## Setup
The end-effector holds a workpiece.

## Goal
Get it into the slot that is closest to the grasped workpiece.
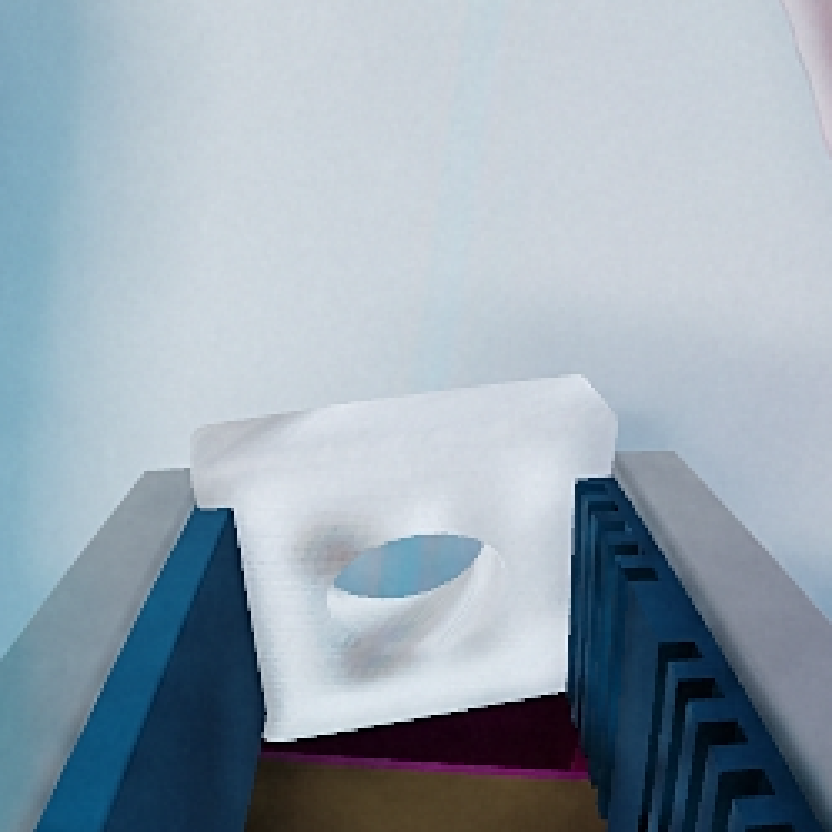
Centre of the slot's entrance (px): (413, 717)
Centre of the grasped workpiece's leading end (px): (416, 695)
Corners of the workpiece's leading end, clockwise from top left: (254, 696), (555, 645), (579, 692), (262, 749)
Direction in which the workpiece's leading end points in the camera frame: [0.06, 0.78, 0.62]
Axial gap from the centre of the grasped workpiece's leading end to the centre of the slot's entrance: 3.0 mm
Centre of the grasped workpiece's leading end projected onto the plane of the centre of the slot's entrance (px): (412, 720)

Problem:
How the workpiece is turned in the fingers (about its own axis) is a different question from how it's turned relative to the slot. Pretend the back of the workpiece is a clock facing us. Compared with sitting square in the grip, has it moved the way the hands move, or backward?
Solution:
It has moved backward, 11°.

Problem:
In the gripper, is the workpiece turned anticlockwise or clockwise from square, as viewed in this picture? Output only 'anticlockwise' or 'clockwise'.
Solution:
anticlockwise

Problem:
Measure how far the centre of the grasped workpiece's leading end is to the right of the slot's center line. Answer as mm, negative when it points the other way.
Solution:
-0.1

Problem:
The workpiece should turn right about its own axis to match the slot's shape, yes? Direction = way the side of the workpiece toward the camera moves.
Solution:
No

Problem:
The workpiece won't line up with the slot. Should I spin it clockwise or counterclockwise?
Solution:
Spin it 11° clockwise.

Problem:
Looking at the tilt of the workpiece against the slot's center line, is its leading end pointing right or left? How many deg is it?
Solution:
Right, 7 deg

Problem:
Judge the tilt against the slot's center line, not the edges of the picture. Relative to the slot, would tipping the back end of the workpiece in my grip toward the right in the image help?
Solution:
Yes

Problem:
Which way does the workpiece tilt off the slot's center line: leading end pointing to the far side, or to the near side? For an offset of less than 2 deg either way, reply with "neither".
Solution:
Far side

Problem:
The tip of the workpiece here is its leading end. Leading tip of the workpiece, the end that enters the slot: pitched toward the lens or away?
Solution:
Away
